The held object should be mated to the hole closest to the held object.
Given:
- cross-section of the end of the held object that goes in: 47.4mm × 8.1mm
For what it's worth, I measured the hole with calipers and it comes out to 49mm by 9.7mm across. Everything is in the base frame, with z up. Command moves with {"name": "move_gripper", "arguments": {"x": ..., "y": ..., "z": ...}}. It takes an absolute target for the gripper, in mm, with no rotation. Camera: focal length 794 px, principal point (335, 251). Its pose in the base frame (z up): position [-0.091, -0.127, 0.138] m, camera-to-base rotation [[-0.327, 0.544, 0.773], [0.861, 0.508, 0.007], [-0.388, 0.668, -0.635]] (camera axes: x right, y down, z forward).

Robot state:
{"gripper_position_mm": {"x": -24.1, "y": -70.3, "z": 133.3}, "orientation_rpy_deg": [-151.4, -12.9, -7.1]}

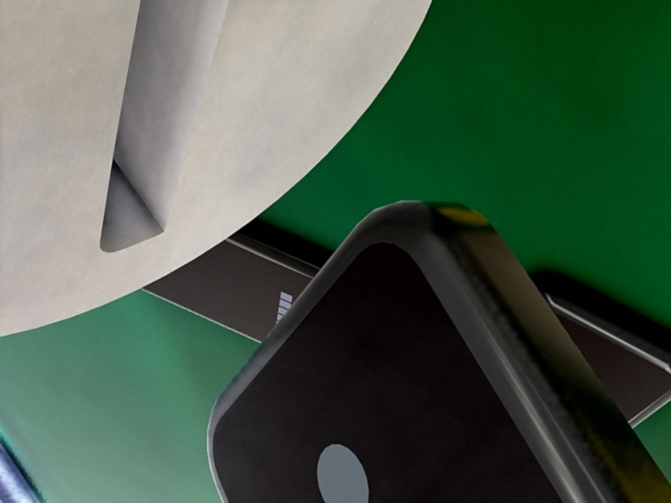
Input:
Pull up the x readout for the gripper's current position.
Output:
-24.1

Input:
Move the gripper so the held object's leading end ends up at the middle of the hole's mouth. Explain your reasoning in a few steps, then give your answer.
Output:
Now at {"x": -24.1, "y": -70.3, "z": 133.3}
Move by {"x": -9.8, "y": -22.3, "z": -5.7}
x: -24.1 - 9.8 = -33.9
y: -70.3 - 22.3 = -92.6
z: 133.3 - 5.7 = 127.6
Answer: {"name": "move_gripper", "arguments": {"x": -33.9, "y": -92.6, "z": 127.6}}

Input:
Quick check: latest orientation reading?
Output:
[-151.4, -12.9, -7.1]
